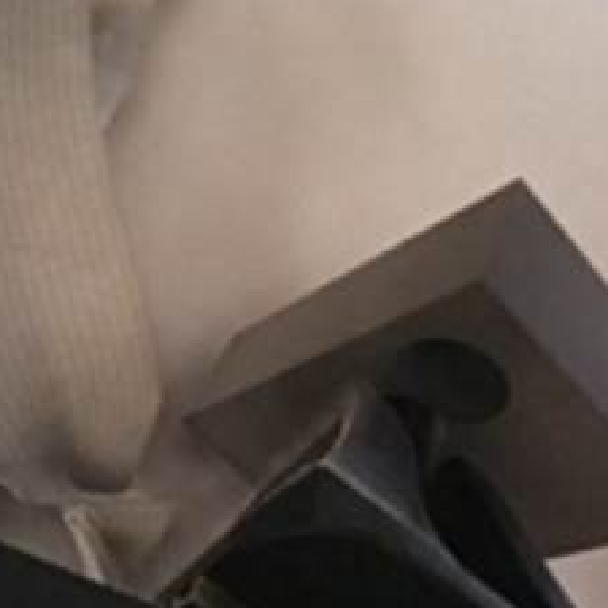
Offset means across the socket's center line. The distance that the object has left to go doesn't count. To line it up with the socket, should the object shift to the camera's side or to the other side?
the camera's side
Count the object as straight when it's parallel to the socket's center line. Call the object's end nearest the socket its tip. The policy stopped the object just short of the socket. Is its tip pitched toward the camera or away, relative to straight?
Its tip is pitched away from the camera.
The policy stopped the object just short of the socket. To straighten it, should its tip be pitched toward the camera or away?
Its tip should be pitched toward the camera.
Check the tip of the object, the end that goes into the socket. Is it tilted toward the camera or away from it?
Away from it
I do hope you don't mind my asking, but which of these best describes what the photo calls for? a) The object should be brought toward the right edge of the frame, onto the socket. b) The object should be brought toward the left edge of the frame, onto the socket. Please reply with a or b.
a
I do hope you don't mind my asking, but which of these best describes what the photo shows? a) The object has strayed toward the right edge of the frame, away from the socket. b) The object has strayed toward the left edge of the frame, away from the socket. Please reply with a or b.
b
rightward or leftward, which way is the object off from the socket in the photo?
leftward
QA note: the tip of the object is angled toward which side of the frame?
Left
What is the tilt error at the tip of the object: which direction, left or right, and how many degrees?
Left, 4°
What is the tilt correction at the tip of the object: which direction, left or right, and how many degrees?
Right, 4°
